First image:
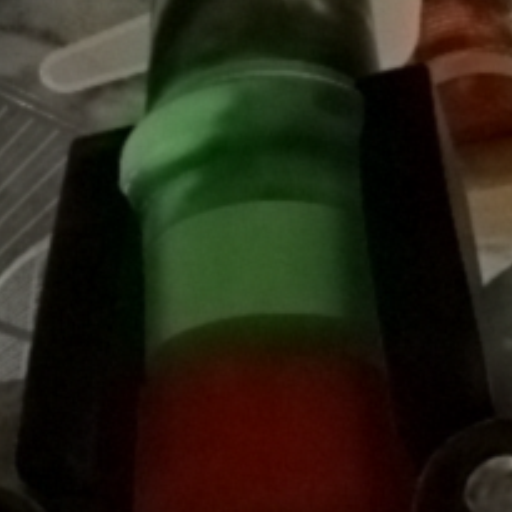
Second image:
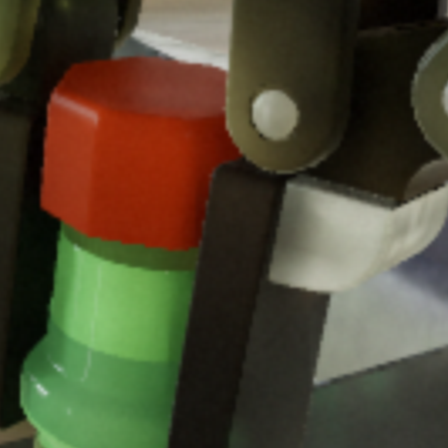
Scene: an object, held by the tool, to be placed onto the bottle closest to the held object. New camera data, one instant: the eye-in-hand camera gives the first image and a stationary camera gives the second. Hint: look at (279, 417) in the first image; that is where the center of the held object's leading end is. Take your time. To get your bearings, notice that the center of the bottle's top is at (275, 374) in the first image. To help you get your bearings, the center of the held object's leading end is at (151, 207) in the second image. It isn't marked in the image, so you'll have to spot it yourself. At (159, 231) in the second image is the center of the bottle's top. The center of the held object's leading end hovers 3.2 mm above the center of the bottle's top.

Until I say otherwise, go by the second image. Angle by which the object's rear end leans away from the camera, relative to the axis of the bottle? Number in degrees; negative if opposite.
1

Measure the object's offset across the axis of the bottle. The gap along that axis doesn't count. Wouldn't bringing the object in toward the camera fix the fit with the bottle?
No

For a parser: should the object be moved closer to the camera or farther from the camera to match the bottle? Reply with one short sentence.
It should be moved farther from the camera.

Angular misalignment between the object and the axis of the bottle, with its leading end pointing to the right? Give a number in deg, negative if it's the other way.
0
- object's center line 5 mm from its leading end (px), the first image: (281, 470)
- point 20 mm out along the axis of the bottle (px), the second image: (178, 52)
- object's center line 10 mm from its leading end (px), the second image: (160, 118)
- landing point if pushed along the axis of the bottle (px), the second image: (148, 234)
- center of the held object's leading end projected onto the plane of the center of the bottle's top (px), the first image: (278, 383)

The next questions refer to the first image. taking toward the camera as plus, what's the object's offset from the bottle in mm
-1.8 mm

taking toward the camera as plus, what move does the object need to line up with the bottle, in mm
+1.8 mm
